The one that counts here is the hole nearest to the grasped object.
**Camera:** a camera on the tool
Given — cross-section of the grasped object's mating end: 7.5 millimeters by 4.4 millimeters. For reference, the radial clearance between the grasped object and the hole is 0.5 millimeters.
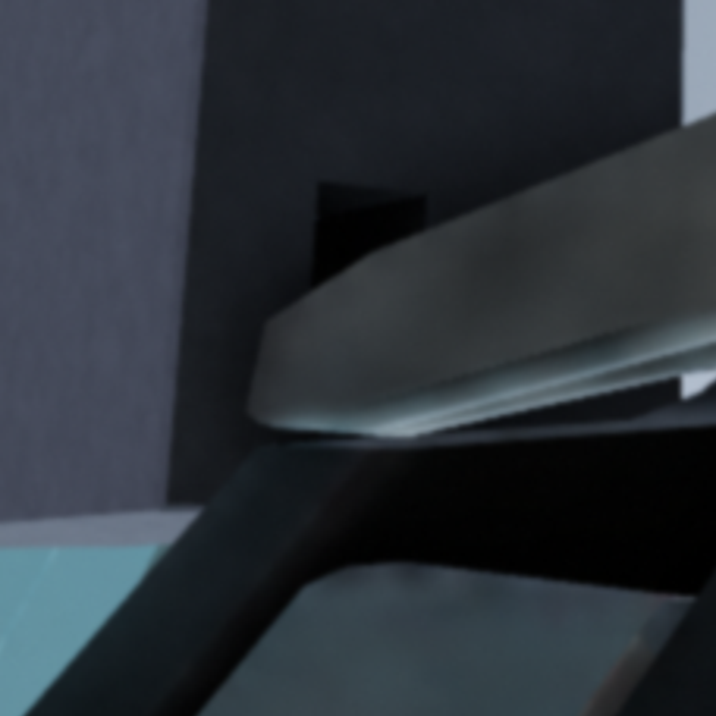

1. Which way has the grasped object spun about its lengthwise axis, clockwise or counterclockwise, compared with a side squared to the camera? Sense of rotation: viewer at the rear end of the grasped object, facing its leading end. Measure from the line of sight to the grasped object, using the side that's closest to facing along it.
clockwise

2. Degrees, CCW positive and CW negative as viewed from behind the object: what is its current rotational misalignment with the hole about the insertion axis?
-14°

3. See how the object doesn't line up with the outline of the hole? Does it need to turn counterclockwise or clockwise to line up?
counterclockwise

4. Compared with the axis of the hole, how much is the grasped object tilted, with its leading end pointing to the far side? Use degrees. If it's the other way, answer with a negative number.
-5

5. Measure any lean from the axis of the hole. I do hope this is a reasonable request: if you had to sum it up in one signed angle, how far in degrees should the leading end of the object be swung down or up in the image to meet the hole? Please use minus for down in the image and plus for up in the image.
+5°

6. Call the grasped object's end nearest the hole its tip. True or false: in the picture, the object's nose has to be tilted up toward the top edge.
True

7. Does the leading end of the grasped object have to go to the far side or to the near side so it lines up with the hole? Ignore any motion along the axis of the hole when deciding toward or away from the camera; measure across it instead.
far side

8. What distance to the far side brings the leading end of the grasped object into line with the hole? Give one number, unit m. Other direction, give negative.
0.0054
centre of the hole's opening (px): [367, 291]
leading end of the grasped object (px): [281, 379]
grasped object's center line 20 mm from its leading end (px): [633, 270]
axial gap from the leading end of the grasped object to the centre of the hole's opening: 0.0017 m
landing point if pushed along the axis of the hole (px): [258, 382]
